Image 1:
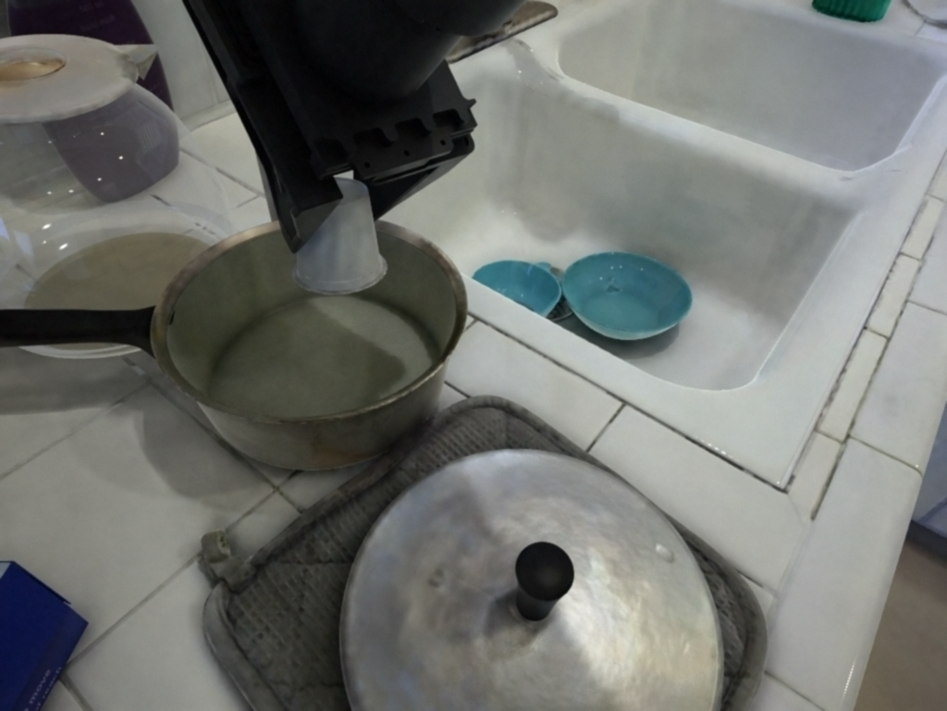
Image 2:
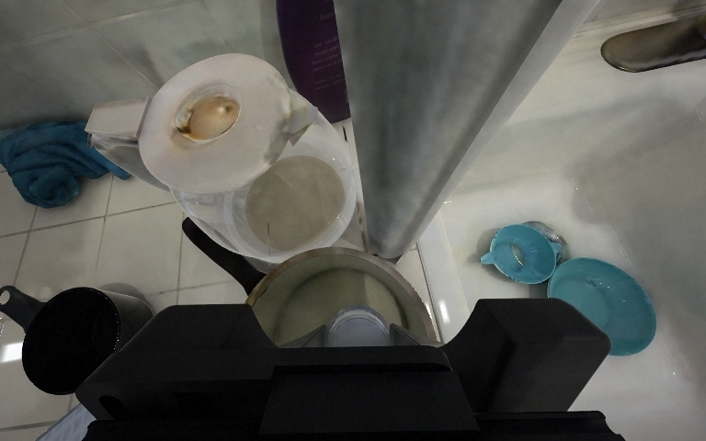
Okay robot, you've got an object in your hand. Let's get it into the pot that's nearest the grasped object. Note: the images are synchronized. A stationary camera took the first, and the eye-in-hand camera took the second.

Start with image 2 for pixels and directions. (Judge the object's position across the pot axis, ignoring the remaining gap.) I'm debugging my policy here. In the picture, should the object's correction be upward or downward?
Downward
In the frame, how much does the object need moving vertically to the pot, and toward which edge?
9 mm, toward the bottom edge
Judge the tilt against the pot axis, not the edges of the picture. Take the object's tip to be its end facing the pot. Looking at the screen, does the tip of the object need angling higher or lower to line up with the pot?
Higher
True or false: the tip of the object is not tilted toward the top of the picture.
True
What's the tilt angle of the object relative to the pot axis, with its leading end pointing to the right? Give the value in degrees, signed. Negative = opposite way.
-5
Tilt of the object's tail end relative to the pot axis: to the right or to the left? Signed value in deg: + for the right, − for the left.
5
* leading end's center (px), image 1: x=340, y=269
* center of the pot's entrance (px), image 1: x=315, y=301
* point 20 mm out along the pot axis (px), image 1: x=309, y=272
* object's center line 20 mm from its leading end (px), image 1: x=336, y=236
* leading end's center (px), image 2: x=358, y=342
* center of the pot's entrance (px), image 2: x=329, y=352
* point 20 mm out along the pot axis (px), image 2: x=323, y=360
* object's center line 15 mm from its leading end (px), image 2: x=358, y=344
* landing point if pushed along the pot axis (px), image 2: x=358, y=340
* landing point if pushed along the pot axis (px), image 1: x=341, y=276
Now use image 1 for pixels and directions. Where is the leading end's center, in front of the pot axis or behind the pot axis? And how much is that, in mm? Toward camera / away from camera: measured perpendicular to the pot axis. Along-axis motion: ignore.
18 mm behind
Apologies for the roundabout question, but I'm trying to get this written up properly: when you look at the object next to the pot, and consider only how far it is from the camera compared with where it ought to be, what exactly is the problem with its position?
It's too far from the camera
